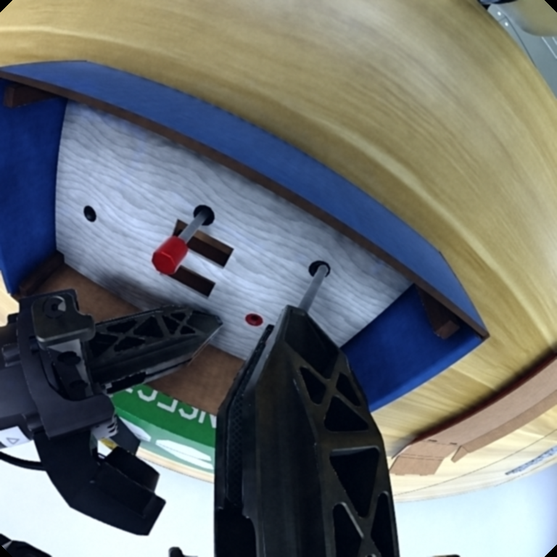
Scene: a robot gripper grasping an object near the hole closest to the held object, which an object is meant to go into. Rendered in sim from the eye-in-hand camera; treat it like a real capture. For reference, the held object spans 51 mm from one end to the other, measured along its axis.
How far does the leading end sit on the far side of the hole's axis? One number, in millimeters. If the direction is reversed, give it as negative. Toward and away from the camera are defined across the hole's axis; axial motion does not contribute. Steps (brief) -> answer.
Leading end at (324, 266), hole at (319, 269)
Gap along the axis ≈ 6.5 mm
Pushed straight in, it lands at (324, 258)
Its miss has a component of 11.2 px closer to the camera
Scale that way ≈ 1.85 px/mm
Offset = 11.2 / 1.85 = 6.1 mm
So: -6.1
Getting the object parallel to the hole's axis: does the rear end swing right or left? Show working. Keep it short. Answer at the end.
Leading end at (324, 266)
20 mm back along its center line: (312, 291)
If it were straight, that would be at (325, 297)
The difference has a component of 13.6 px left
At about 2.75 px/mm, that's 13.6 / 2.75 = 4.9 mm
Its rear end leans asin(4.9 / 20) = 14° that way, so its leading end points right
So: right
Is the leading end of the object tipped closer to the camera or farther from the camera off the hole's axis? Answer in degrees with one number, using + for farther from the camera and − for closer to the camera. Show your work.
Leading end at (324, 266)
20 mm back along its center line: (312, 291)
If it were straight, that would be at (325, 297)
The difference has a component of 5.0 px closer to the camera
At about 2.11 px/mm, that's 5.0 / 2.11 = 2.4 mm
Its rear end leans asin(2.4 / 20) = 7° that way, so its leading end points farther from the camera
So: 7
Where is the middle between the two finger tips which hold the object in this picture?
(282, 318)
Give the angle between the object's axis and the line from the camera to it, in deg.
30
